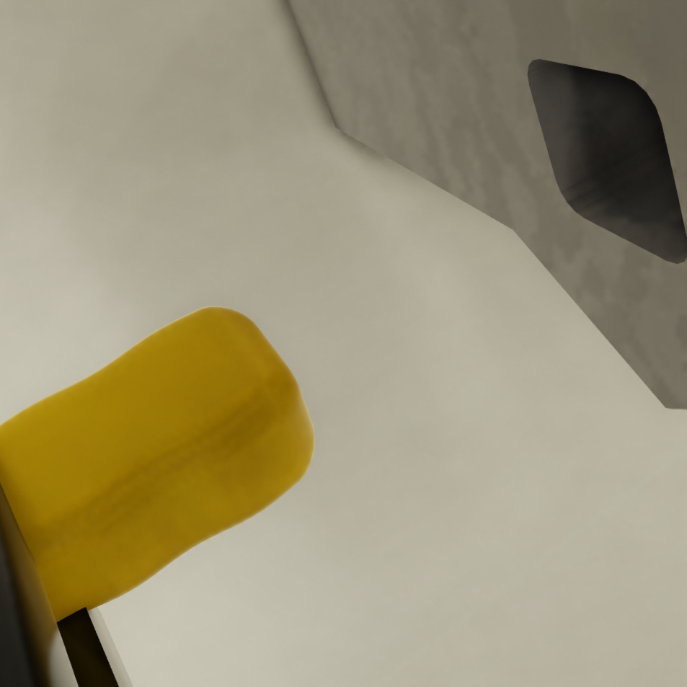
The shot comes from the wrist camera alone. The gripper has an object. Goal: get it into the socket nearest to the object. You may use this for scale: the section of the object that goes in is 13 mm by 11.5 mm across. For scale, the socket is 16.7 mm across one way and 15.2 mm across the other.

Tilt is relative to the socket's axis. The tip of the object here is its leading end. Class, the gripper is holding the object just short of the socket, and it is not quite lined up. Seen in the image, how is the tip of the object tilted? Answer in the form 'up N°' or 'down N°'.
up 3°

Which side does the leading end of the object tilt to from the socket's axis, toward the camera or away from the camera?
away

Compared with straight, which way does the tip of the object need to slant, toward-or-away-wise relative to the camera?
Toward the camera

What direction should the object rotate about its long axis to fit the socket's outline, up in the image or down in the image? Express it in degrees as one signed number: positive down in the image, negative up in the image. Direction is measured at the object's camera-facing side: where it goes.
-21

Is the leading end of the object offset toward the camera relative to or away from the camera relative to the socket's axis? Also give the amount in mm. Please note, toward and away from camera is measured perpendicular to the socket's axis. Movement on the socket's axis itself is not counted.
toward, 0.4 mm

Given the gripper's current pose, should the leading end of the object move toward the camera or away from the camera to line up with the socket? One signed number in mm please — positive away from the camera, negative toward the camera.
+0.4

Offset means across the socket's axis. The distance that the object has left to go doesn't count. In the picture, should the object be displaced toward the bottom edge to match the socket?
No

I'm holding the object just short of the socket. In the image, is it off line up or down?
down
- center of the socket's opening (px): (602, 157)
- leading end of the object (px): (284, 371)
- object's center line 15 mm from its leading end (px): (110, 474)
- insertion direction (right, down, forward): [0.89, -0.46, 0.04]
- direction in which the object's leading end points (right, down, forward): [0.86, -0.50, 0.11]
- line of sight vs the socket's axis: 64°
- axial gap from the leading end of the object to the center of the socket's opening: 29.4 mm
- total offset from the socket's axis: 3.4 mm
